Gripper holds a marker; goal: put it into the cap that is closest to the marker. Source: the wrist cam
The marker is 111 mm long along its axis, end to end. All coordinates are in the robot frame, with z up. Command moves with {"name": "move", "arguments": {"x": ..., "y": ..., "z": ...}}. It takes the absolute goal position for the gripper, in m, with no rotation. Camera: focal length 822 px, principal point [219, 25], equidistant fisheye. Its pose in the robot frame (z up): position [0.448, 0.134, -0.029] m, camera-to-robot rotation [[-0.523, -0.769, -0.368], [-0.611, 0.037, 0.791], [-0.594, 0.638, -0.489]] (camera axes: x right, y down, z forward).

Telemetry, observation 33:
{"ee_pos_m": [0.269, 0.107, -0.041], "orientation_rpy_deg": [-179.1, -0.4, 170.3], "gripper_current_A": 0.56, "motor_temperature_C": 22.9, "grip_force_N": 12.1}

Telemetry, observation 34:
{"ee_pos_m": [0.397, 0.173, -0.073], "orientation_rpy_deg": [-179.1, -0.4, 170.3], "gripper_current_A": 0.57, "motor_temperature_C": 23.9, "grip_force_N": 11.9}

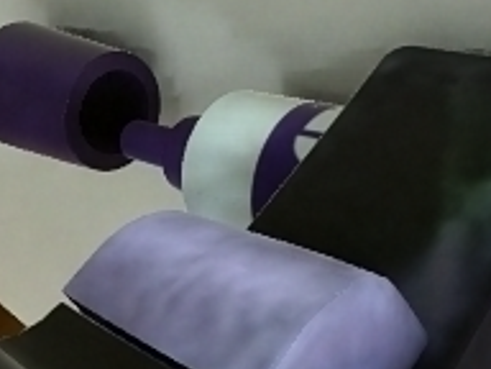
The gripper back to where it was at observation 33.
{"name": "move", "arguments": {"x": 0.269, "y": 0.107, "z": -0.041}}
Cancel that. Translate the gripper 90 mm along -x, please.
{"name": "move", "arguments": {"x": 0.307, "y": 0.173, "z": -0.073}}
